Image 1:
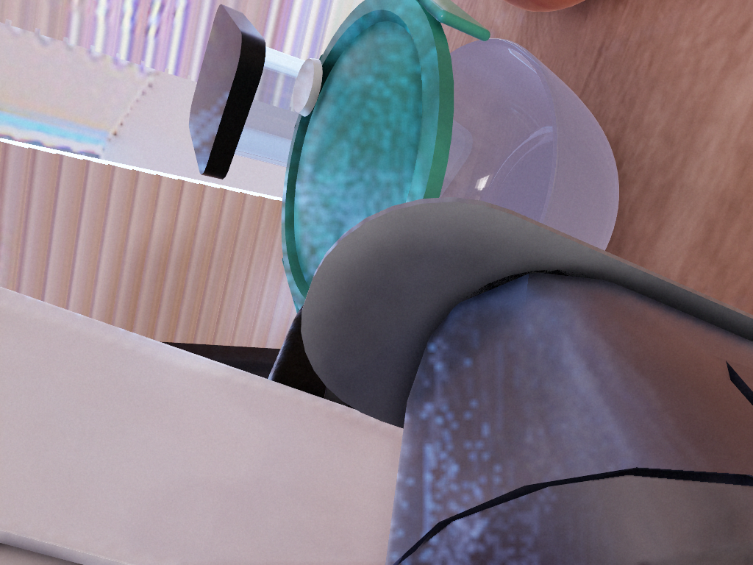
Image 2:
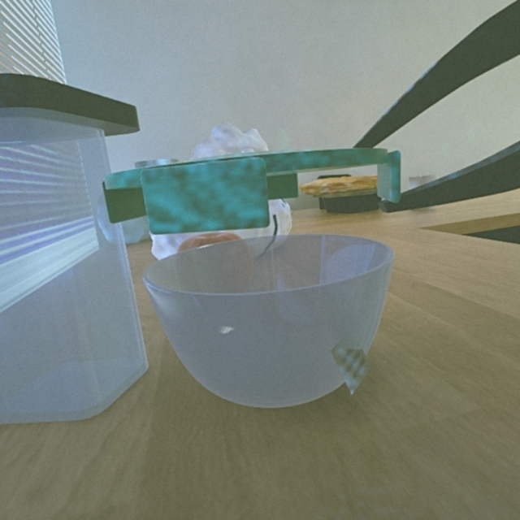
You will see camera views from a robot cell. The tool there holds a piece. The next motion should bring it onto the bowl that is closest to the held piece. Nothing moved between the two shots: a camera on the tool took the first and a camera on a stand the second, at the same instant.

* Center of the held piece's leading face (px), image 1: (386, 176)
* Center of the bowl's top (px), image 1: (440, 189)
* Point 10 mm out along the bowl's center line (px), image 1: (423, 185)
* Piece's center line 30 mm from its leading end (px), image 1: (327, 161)
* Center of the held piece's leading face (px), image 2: (251, 209)
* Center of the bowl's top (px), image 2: (266, 254)
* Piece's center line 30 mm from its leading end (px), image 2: (245, 153)
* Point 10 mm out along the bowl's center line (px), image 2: (264, 237)
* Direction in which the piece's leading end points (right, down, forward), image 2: [0.09, 0.97, 0.24]
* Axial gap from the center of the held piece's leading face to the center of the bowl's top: 26.7 mm
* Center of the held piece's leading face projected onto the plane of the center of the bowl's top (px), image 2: (255, 256)
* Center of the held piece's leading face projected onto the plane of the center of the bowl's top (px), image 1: (433, 188)
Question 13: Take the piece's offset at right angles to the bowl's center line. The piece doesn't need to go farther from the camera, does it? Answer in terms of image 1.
No, it doesn't.
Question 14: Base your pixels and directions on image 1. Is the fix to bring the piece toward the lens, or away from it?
Toward the lens, 6.6 mm.
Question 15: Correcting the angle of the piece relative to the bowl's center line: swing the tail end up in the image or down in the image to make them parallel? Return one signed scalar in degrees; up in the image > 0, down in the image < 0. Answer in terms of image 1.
+0.7
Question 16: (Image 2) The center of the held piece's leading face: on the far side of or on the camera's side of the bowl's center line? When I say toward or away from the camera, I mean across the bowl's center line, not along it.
Camera's side
